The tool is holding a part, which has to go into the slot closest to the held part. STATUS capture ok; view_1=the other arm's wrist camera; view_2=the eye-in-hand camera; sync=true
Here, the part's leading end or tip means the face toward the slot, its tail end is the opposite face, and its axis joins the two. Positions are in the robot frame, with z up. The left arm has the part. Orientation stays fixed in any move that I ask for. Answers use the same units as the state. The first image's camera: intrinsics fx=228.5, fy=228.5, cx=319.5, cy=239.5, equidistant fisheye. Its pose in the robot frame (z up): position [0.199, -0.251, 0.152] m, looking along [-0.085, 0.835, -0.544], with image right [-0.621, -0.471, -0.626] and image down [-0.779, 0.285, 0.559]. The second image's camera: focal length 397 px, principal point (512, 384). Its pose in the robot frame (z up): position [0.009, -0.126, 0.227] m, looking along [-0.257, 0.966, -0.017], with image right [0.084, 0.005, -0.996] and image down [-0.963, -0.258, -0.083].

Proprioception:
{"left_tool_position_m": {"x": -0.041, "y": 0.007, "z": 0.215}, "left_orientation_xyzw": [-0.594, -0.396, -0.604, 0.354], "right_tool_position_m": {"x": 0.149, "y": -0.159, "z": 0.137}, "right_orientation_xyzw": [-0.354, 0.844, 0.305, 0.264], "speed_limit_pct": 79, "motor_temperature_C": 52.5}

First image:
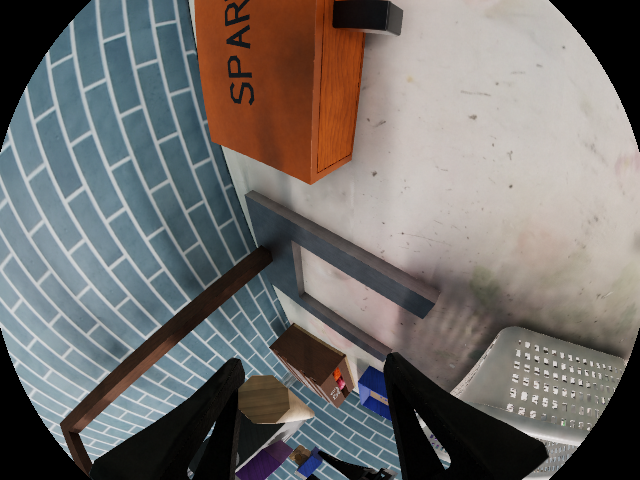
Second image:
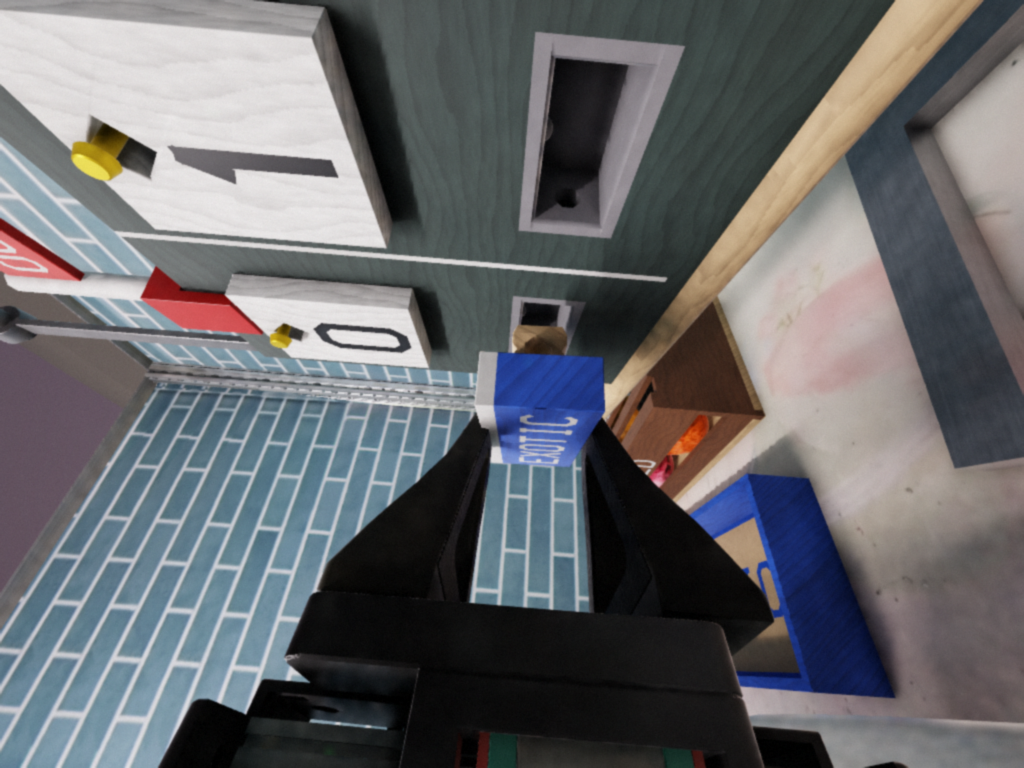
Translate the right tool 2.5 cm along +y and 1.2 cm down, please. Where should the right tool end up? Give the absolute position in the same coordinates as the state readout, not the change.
{"x": 0.149, "y": -0.134, "z": 0.125}
